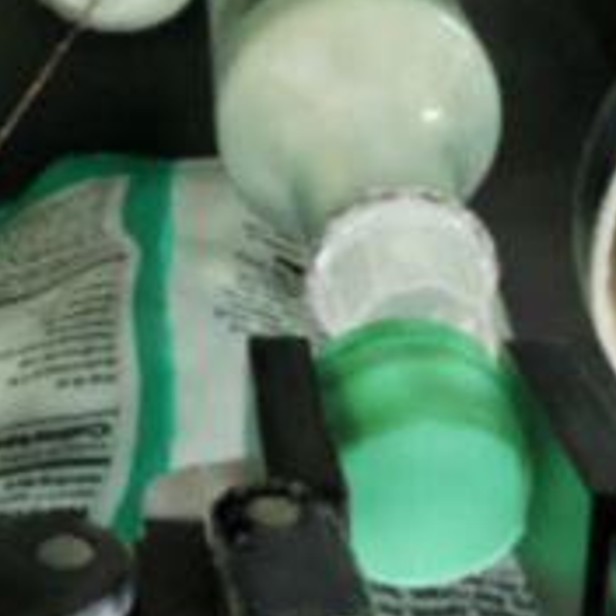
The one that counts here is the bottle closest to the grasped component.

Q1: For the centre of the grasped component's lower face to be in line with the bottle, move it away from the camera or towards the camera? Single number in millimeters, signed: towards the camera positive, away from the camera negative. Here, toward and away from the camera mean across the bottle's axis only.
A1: -2.4
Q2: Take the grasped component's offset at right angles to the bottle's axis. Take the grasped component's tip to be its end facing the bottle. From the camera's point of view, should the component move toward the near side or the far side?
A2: Toward the far side.
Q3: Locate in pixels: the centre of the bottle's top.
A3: (419, 346)
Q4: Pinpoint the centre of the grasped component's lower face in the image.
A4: (397, 402)
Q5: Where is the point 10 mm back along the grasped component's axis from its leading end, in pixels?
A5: (411, 457)
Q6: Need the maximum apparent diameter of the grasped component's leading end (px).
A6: 211
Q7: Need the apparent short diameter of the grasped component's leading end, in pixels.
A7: 165
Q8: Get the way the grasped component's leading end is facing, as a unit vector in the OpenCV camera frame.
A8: [-0.01, -0.47, 0.88]
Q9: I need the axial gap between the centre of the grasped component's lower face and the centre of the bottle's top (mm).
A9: 13.6
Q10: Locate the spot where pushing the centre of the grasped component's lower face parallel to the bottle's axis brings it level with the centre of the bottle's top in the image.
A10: (382, 338)
